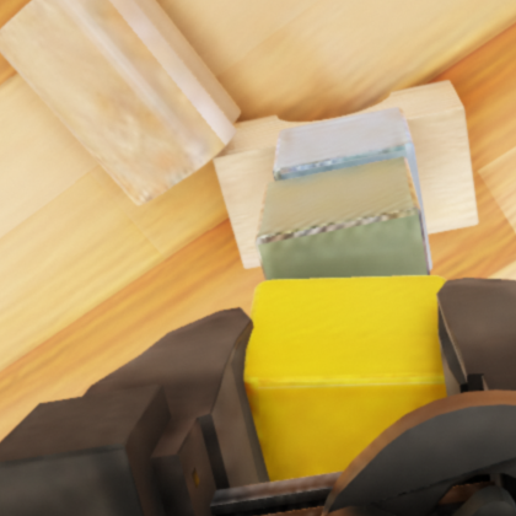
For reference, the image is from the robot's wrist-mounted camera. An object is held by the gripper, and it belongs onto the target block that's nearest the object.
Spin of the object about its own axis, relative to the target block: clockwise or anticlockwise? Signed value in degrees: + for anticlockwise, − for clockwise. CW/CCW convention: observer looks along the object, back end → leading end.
-10
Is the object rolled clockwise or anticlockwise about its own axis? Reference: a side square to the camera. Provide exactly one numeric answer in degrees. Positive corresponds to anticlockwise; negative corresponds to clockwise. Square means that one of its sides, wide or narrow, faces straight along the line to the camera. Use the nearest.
-1
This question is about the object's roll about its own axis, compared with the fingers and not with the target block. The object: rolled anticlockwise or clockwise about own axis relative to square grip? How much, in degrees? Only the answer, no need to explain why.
9° clockwise
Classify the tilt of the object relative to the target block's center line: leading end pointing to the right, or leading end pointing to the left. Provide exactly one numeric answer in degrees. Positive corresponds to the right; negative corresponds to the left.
0
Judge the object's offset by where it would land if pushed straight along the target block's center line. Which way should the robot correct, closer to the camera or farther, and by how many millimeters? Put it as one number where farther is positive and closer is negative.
+1.7 mm
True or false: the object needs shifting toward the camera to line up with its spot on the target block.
False
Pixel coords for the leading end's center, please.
[353, 359]
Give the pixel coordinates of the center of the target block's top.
[352, 297]
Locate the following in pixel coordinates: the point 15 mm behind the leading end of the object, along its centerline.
[355, 412]
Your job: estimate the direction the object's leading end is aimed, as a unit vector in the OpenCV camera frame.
[-0.03, -0.52, 0.86]
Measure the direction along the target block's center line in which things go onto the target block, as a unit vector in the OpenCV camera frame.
[-0.03, -0.52, 0.85]
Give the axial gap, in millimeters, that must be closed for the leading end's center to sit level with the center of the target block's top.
24.6 mm
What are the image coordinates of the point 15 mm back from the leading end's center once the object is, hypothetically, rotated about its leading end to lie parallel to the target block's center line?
[356, 413]
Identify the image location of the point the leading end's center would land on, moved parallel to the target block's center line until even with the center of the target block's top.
[349, 289]
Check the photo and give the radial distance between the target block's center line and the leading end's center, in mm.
1.7
